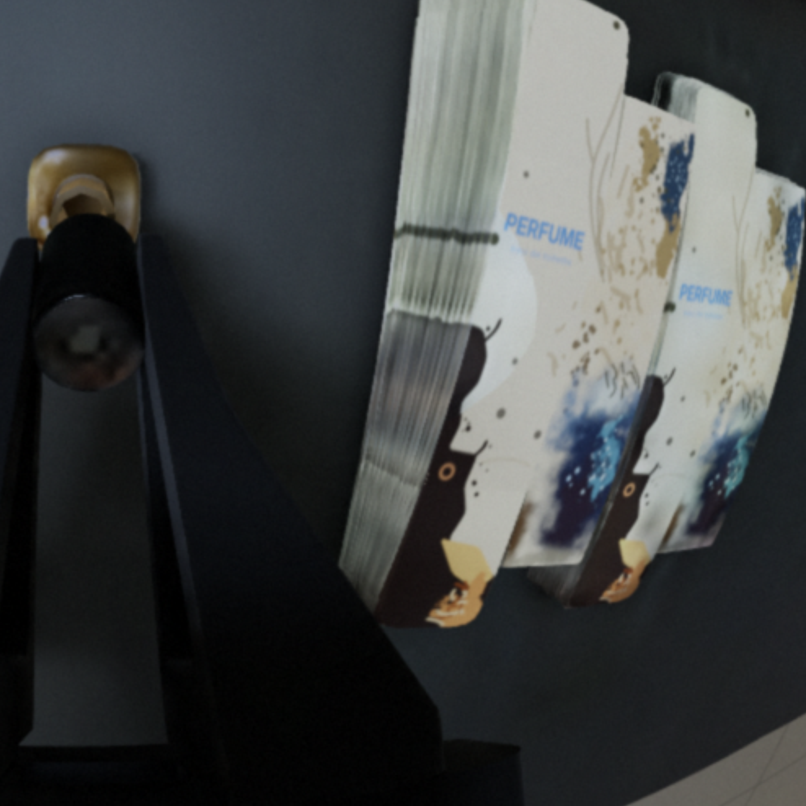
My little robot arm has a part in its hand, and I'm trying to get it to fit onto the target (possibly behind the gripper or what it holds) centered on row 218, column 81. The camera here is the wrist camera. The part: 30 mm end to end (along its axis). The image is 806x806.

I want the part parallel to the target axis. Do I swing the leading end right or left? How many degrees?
0 deg
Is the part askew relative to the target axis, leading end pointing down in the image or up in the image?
Up
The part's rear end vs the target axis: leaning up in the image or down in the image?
Down
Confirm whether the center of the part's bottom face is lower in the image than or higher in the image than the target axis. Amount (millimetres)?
5.1 mm lower
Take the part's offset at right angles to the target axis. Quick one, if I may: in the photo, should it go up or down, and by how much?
Up, 5.1 mm
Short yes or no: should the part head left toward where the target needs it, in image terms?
Yes
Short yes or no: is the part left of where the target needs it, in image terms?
No
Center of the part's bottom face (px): (89, 255)
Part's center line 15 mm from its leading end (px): (88, 295)
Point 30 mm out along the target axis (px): (79, 242)
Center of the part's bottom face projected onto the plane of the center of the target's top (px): (89, 246)
